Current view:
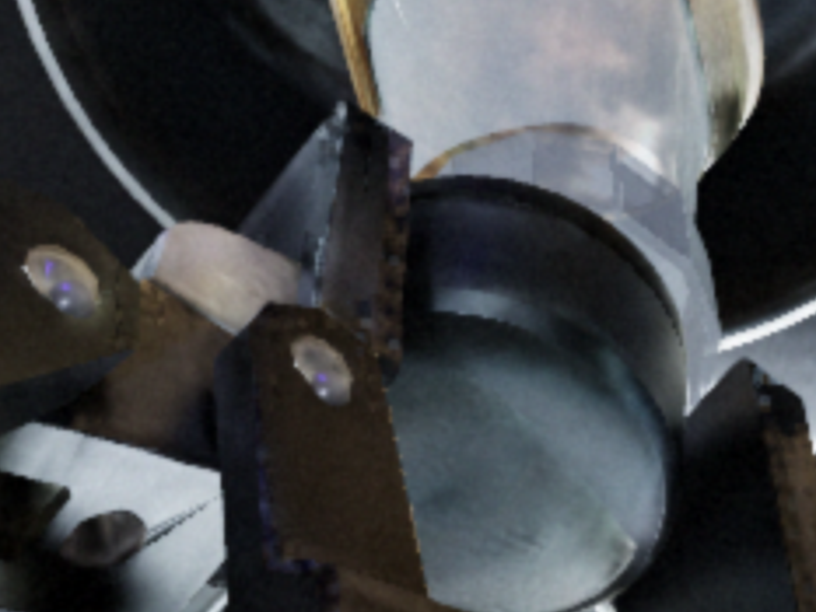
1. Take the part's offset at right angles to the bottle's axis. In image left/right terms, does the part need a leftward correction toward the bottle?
No
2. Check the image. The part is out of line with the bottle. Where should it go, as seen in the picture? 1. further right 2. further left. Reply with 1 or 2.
1
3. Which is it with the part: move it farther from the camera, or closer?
Move it farther from the camera, 4.5 mm.
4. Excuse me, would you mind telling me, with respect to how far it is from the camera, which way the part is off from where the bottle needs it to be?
Too near the camera
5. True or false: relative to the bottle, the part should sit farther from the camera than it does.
True
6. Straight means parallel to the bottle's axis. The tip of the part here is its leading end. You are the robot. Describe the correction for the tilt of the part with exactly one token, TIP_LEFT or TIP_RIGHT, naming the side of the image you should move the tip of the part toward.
TIP_LEFT
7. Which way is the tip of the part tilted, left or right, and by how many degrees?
Right, 5 degrees
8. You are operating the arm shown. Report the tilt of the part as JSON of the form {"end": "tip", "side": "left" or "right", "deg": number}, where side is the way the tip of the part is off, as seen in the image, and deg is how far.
{"end": "tip", "side": "right", "deg": 5}
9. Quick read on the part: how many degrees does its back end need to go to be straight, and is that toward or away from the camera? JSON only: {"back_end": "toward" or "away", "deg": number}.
{"back_end": "toward", "deg": 6}
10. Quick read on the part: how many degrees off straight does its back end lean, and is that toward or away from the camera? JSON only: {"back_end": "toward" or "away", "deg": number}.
{"back_end": "away", "deg": 6}
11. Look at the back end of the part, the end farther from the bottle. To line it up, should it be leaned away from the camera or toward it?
Toward it
